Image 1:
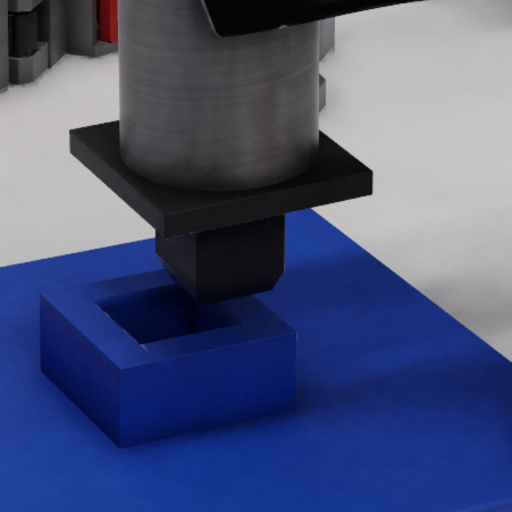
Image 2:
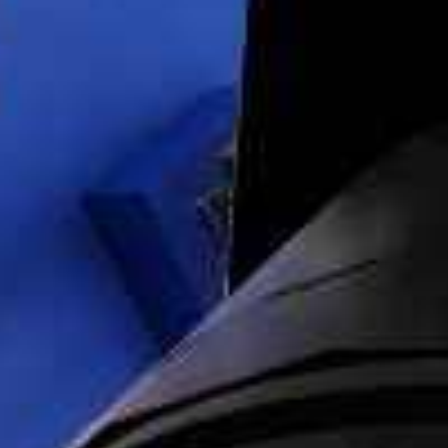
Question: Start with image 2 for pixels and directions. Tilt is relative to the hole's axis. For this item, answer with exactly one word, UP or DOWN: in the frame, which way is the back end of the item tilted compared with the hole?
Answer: UP
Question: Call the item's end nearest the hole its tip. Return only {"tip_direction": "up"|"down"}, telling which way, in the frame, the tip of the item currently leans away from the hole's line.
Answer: {"tip_direction": "down"}
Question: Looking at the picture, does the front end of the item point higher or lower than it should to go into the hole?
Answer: lower
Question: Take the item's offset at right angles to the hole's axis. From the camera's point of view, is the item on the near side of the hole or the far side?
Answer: The near side.
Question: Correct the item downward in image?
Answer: Yes
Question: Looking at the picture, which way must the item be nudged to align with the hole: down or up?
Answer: Down
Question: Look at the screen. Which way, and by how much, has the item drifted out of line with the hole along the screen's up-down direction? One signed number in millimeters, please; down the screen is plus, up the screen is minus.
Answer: -1 mm
